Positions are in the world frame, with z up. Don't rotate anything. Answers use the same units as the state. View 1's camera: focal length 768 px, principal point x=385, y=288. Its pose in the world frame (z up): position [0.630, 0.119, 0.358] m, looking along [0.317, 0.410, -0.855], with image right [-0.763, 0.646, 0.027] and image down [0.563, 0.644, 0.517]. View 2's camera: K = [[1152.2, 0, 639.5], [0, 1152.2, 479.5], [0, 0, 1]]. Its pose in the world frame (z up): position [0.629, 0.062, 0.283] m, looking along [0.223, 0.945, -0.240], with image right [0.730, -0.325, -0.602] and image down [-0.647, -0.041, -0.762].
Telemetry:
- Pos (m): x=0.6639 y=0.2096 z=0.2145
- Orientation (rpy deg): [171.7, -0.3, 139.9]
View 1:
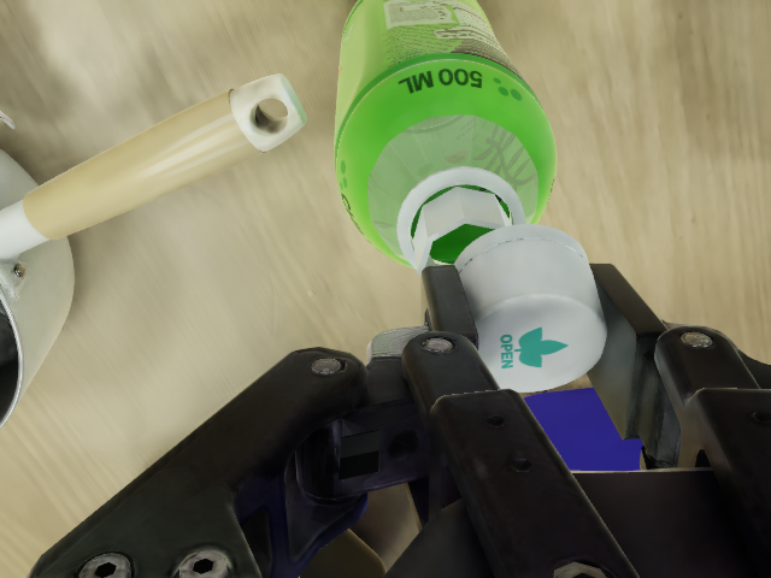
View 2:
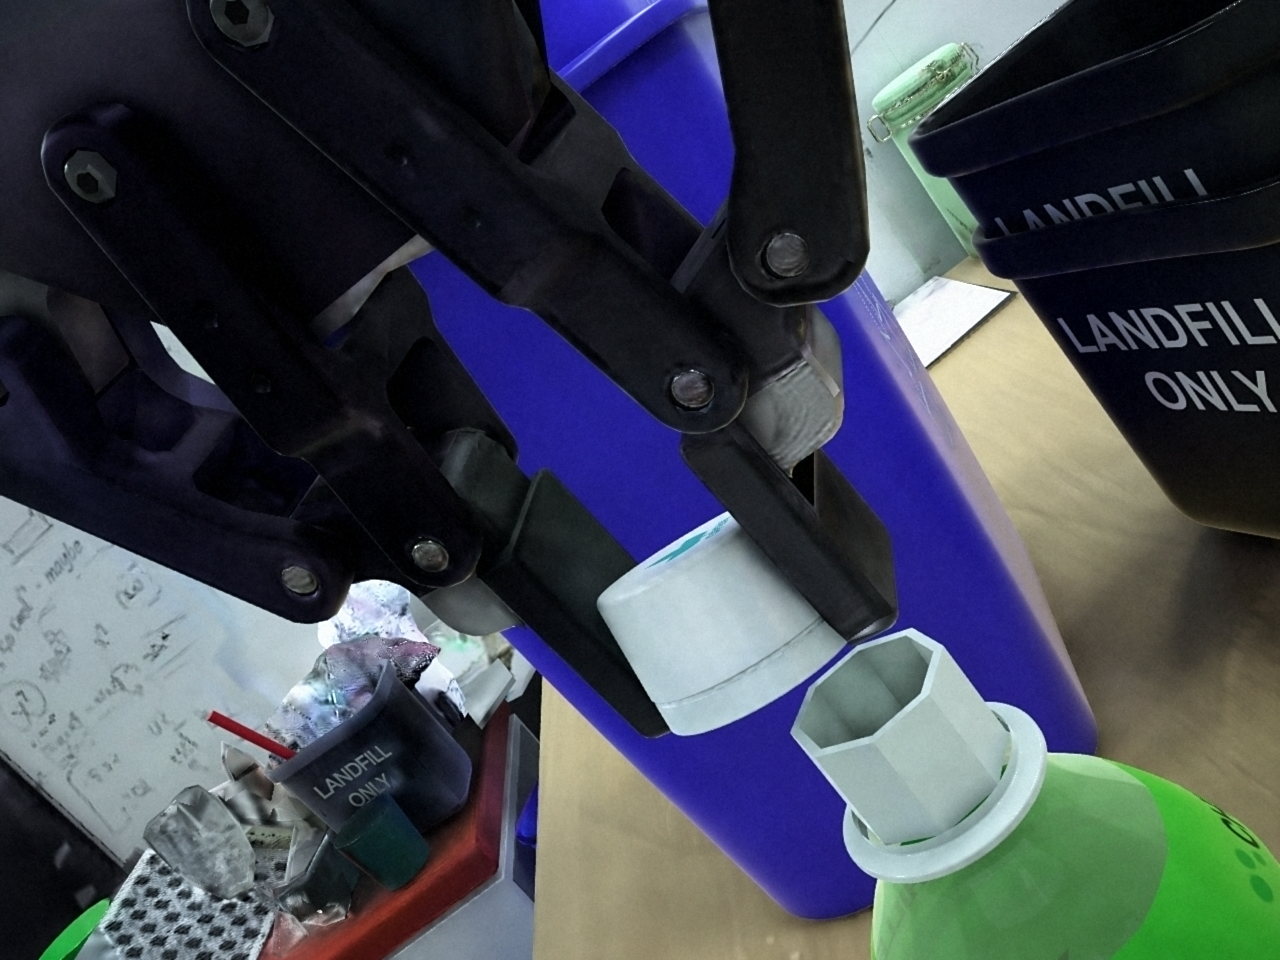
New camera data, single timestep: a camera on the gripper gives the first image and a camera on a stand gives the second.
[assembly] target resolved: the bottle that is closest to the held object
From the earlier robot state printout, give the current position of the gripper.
x=0.6639 y=0.2096 z=0.2145
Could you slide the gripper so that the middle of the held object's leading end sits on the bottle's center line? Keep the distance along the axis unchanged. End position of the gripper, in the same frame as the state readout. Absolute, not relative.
x=0.6729 y=0.2062 z=0.2145
